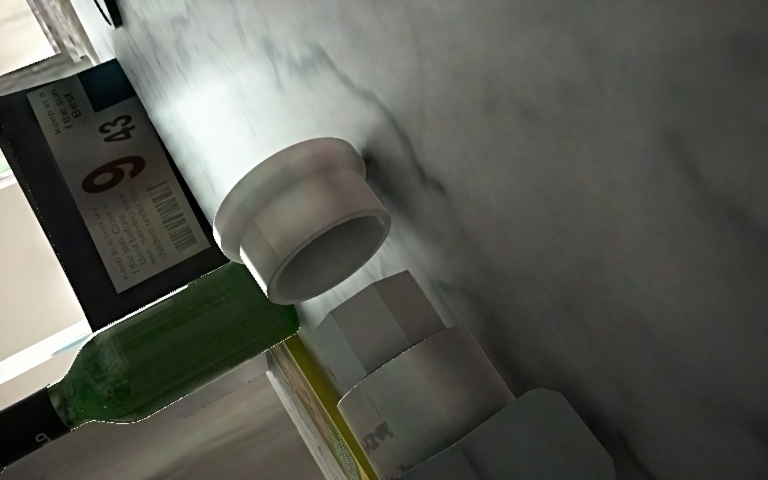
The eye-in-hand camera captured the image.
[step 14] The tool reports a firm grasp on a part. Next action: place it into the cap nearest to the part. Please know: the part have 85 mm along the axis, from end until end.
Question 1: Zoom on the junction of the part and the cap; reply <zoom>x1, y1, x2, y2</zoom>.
<zoom>120, 80, 520, 480</zoom>
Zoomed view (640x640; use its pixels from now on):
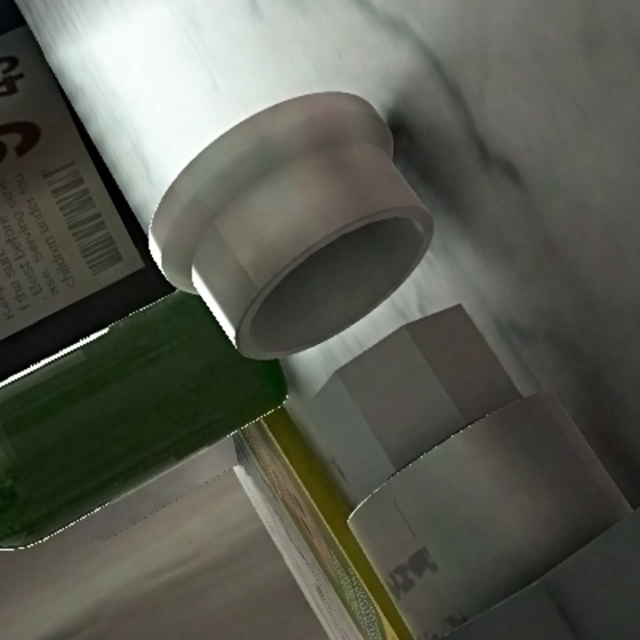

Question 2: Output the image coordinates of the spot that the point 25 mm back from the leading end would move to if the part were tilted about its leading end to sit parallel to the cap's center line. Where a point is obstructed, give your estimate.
(511, 532)

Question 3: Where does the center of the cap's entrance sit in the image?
(338, 286)

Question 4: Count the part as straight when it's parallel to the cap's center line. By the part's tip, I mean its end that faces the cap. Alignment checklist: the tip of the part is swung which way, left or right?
right

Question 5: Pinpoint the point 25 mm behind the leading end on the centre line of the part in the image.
(502, 539)

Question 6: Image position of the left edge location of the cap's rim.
(253, 347)

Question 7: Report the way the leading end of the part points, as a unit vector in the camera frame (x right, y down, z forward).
[-0.53, -0.80, 0.30]

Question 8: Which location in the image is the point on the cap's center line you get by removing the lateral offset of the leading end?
(386, 354)

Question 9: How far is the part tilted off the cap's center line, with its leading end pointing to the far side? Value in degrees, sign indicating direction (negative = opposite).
-4

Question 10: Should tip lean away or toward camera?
away

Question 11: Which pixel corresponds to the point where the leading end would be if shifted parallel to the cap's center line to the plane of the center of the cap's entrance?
(343, 294)

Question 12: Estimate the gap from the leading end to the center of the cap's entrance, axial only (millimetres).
11 mm

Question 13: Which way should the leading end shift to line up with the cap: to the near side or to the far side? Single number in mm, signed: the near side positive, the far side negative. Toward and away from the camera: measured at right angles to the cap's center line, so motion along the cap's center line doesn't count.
3

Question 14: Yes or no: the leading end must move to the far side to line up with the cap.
no

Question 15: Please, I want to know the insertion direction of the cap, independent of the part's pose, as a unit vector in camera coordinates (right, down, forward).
[-0.56, -0.75, 0.36]

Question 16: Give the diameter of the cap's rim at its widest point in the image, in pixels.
206 px

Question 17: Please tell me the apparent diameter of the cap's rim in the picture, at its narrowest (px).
77 px

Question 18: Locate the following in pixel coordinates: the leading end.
(390, 360)
